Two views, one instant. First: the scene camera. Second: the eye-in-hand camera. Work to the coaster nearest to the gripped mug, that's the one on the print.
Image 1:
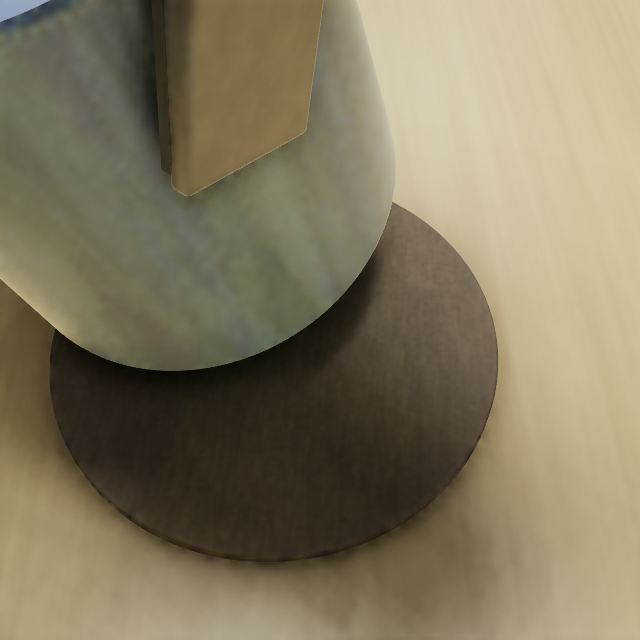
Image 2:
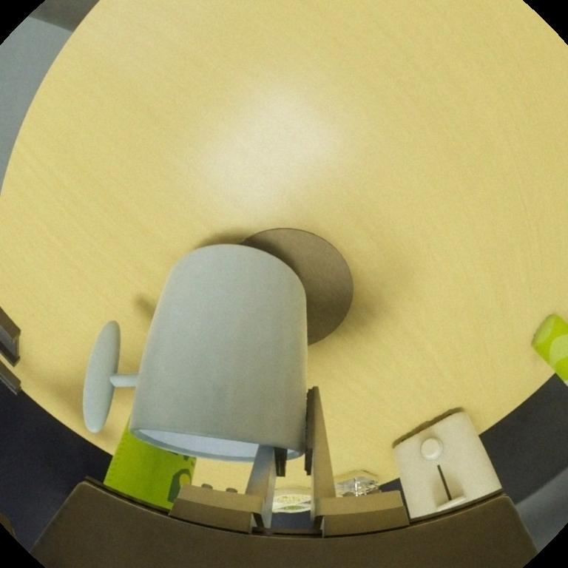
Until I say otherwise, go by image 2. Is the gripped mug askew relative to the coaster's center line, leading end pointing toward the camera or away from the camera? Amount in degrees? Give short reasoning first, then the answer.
Leading end at [234, 300]
50 mm back along its center line: [224, 371]
If it were straight, that would be at [219, 355]
The difference has a component of 18.2 px away from the camera
At about 1.34 px/mm, that's 18.2 / 1.34 = 13.6 mm
Its tail end leans asin(13.6 / 50) = 16° that way, so its leading end points toward the camera
Answer: Toward, 16°

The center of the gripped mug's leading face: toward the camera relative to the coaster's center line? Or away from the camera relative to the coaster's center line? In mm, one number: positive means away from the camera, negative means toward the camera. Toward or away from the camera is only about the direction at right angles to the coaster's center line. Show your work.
Image 2: leading end at [234, 300], coaster at [284, 298]
Image 1: leading end at [200, 186], coaster at [274, 337]
Let g be the gap along the axis, d the offset away from image 2's camera, and s the offset to the right in image 2
s ≈ -33.0 mm
In image 2 it looks 1.1 mm out along the axis: 0.52 g + 0.84 d + 0.15 s = 1.1
In image 1 it looks 35.9 mm out along the axis: 0.55 g - 0.46 d - 0.7 s = 35.9
Solving: g = 19.3 mm, d = -4.7 mm
Answer: -4.7
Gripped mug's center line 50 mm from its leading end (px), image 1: [109, 37]
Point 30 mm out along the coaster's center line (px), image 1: [267, 255]
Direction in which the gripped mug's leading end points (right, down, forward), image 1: [0.19, 0.37, 0.91]
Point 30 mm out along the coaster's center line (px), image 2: [284, 323]
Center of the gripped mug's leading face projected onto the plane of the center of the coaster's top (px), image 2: [238, 286]
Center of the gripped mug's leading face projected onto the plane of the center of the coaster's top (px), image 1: [209, 240]

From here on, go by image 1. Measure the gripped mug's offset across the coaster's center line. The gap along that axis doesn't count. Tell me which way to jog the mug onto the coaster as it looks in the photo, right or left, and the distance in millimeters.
Right, 12.2 millimeters
